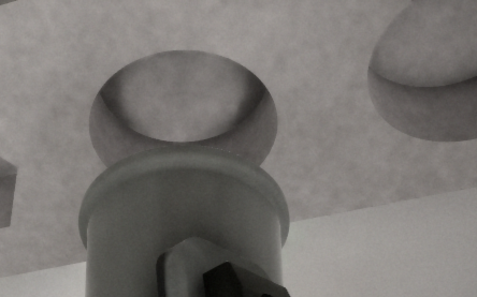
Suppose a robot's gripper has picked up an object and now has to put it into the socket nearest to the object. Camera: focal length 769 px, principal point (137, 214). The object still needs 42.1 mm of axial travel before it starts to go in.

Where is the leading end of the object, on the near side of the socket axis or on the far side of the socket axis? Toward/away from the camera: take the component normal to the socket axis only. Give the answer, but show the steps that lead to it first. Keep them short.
Leading end at (183, 218), socket at (182, 129)
Gap along the axis ≈ 42.1 mm
Pushed straight in, it lands at (182, 99)
Its miss has a component of 30.3 px to the near side
Scale that way ≈ 3.05 px/mm
Offset = 30.3 / 3.05 = 9.9 mm
Answer: Near side

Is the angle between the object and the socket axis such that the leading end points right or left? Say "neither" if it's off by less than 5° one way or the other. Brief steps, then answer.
Leading end at (183, 218)
10 mm back along its center line: (183, 253)
If it were straight, that would be at (183, 253)
The difference has a component of 0.2 px left
At about 4.85 px/mm, that's 0.2 / 4.85 = 0.0 mm
Its tail end leans asin(0.0 / 10) = 0° that way
Answer: neither

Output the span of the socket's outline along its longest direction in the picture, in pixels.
188 px

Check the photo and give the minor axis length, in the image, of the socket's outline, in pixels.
146 px

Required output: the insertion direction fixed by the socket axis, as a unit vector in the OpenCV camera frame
[0.03, -0.72, 0.70]

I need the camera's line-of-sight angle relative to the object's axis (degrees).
47°
